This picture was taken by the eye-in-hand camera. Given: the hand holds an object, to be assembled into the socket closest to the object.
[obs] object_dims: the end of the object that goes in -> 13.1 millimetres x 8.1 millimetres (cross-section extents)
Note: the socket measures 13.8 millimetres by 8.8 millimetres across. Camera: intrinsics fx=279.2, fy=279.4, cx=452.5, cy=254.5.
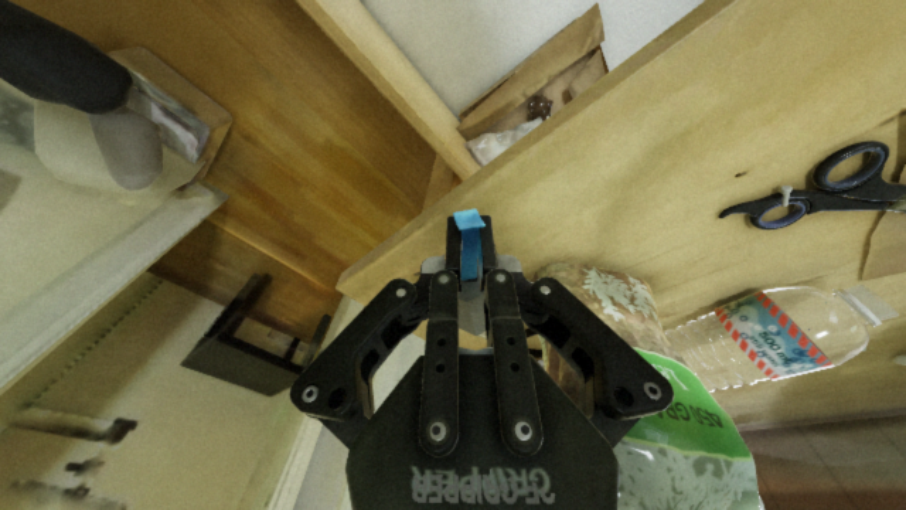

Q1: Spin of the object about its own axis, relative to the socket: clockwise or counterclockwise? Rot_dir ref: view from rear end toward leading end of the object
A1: Counterclockwise
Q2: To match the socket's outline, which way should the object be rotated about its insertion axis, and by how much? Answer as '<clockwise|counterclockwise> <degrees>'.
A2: clockwise 14.2
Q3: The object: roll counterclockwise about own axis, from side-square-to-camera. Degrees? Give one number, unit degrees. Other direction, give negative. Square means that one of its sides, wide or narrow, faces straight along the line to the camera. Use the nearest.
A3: +14.0
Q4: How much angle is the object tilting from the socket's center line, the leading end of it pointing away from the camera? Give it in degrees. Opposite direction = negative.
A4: +10.6
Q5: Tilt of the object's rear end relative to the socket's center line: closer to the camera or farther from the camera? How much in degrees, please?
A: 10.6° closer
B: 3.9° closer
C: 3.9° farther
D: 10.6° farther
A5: A
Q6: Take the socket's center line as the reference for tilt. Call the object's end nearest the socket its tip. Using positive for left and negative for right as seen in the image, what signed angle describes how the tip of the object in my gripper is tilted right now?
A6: 8.4°
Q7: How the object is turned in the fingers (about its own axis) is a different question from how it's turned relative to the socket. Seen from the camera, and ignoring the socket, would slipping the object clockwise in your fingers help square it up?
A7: Yes
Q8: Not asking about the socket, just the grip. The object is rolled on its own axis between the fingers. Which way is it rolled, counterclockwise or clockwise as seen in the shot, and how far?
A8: Counterclockwise, 11.9°
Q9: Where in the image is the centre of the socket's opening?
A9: x=467, y=277
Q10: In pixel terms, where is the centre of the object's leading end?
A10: x=465, y=275
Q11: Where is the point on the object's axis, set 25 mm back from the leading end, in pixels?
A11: x=466, y=252
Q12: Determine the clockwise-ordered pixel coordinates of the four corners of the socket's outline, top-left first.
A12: x=458, y=273, x=477, y=272, x=477, y=281, x=457, y=283
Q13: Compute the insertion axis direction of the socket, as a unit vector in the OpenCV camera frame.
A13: [0.20, 0.72, 0.67]
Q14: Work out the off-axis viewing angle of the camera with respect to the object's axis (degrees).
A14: 33.8
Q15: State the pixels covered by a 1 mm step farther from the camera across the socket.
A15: 1.1
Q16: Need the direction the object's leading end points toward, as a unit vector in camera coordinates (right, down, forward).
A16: [0.03, 0.61, 0.79]
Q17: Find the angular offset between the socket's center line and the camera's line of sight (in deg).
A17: 42.9
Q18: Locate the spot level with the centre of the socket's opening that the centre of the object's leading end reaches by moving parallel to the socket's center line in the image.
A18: x=466, y=278
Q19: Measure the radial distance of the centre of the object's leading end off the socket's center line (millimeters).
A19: 1.0
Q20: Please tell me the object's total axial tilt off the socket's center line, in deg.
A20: 13.5
